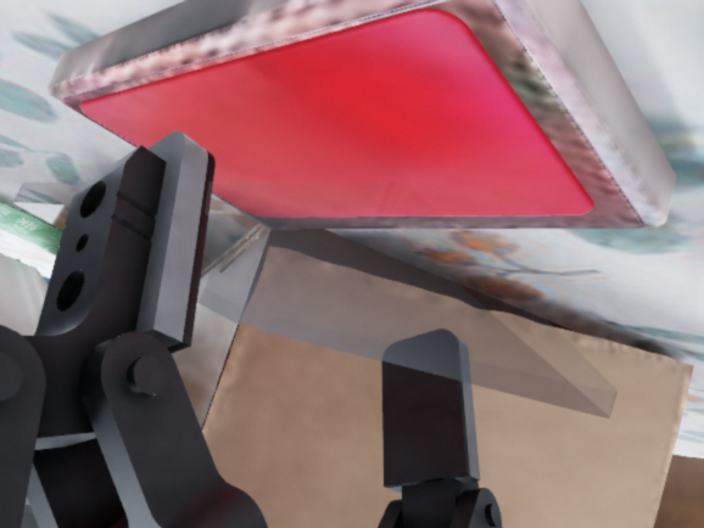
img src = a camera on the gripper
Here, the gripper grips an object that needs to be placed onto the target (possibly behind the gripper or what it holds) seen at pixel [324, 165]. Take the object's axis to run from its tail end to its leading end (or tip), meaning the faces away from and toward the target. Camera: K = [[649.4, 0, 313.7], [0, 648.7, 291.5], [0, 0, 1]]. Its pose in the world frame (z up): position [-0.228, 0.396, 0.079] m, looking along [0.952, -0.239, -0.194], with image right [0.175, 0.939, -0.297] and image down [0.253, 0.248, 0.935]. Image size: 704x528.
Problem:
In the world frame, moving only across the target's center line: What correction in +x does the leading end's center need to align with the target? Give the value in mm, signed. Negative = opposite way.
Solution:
-4.7
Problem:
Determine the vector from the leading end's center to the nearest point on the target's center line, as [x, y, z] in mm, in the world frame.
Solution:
[-4.7, 1.6, 0.0]
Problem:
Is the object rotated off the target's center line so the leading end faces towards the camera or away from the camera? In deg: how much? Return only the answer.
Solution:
0 degrees
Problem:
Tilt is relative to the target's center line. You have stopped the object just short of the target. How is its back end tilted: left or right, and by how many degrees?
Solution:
Left, 5°
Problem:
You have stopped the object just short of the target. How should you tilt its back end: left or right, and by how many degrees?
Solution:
Right, 5°
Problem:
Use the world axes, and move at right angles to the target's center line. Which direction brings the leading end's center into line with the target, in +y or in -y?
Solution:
+y
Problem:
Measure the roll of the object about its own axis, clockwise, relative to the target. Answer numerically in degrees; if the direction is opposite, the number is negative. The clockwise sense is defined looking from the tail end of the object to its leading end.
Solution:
-1
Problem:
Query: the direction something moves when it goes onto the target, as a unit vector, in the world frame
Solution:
[0.00, 0.00, -1.00]
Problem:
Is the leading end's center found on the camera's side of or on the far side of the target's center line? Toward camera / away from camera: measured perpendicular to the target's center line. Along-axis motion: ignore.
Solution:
Far side
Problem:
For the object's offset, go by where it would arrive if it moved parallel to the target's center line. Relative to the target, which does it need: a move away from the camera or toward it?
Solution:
toward
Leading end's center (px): (286, 278)
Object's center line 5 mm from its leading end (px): (278, 297)
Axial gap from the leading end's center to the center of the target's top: 27.1 mm
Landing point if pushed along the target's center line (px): (321, 172)
